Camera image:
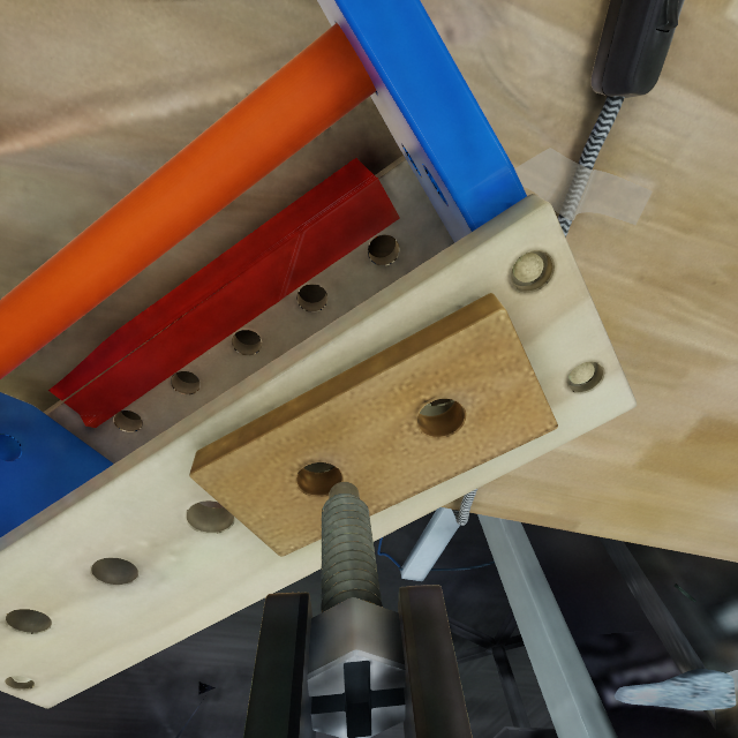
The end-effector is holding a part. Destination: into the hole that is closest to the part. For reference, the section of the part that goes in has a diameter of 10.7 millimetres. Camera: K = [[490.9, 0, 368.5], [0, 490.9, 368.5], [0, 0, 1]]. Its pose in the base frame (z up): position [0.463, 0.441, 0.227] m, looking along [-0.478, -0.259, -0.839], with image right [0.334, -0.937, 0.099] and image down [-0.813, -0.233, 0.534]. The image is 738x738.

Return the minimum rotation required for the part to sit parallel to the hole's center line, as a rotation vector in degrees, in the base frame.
[4, -10, 0]
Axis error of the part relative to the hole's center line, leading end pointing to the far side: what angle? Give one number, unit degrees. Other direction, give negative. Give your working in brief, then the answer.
Leading end at [343, 493]
50 mm back along its center line: [357, 692]
If it were straight, that would be at [361, 728]
The difference has a component of 29.3 px to the near side
At about 3.05 px/mm, that's 29.3 / 3.05 = 9.6 mm
Its rear end leans asin(9.6 / 50) = 11° that way, so its leading end points to the far side
So: 11
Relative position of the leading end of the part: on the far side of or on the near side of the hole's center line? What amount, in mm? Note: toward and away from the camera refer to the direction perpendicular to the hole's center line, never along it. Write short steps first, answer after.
Leading end at [343, 493], hole at [319, 480]
Gap along the axis ≈ 10.7 mm
Pushed straight in, it lands at [341, 462]
Its miss has a component of 15.8 px to the near side
Scale that way ≈ 2.76 px/mm
Offset = 15.8 / 2.76 = 5.7 mm
So: near side, 5.7 mm
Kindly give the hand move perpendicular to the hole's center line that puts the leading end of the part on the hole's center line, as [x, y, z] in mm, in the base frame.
[-7.4, 3.8, 0.0]
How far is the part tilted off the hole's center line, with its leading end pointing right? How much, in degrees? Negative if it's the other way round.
1
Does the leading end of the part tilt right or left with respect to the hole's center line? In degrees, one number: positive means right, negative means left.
1
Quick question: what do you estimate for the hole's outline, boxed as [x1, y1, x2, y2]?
[296, 463, 342, 496]
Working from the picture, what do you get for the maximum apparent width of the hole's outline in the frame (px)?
46 px
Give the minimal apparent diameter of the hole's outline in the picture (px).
33 px
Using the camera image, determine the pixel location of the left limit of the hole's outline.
[296, 481]
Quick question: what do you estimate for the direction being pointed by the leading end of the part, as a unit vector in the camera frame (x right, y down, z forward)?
[-0.09, -0.36, 0.93]
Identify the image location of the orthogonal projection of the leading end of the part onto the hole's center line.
[320, 511]
